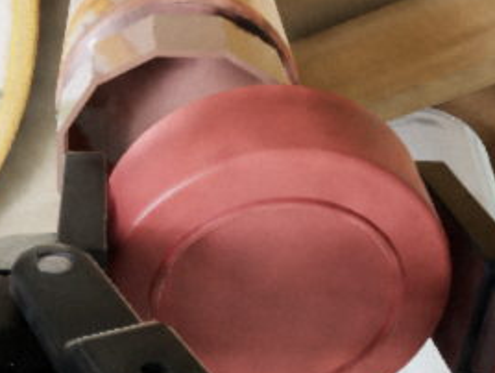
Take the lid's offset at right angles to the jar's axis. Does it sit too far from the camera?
Yes.

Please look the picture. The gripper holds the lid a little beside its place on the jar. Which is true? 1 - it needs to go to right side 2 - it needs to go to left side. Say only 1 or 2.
2

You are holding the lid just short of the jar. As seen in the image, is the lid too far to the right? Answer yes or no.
Yes

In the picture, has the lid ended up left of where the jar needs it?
No
